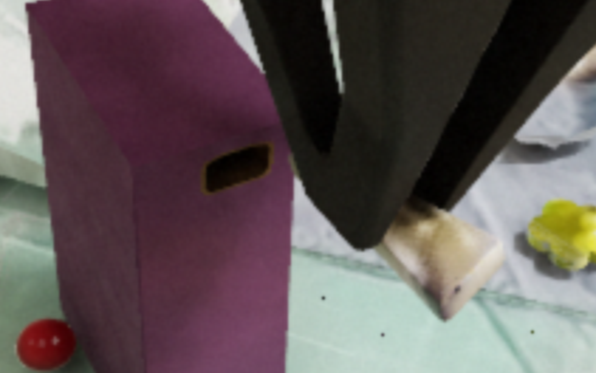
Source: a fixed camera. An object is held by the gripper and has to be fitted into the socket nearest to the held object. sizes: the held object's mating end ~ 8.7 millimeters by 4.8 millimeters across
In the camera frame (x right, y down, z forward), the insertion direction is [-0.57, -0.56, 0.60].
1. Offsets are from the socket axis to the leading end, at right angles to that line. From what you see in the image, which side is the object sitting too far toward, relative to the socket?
The right

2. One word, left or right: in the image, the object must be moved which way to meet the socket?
left

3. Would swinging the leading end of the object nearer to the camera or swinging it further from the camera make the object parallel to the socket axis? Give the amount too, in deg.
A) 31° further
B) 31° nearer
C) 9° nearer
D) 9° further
C

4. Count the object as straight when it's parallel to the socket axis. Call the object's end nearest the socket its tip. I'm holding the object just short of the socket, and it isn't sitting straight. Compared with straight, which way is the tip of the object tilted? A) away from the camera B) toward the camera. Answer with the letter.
A

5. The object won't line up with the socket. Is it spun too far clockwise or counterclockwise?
It's spun 13° too far counterclockwise.

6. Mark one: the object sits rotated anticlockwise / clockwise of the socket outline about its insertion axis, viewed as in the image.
anticlockwise

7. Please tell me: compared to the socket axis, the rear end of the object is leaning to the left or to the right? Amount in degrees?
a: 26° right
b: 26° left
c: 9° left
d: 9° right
d

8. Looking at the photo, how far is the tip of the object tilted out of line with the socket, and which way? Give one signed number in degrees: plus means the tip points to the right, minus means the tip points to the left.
-9°

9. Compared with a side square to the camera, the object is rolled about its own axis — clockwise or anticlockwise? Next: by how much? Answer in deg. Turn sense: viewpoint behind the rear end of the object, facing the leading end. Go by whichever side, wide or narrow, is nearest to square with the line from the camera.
27° clockwise

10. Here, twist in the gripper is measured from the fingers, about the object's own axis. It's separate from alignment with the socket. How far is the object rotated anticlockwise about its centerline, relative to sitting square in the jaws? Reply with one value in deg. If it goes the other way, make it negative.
+14
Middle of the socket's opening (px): (237, 167)
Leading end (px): (302, 154)
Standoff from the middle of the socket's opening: 4.9 mm
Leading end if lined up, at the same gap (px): (252, 186)
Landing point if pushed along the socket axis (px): (287, 135)
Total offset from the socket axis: 8.9 mm
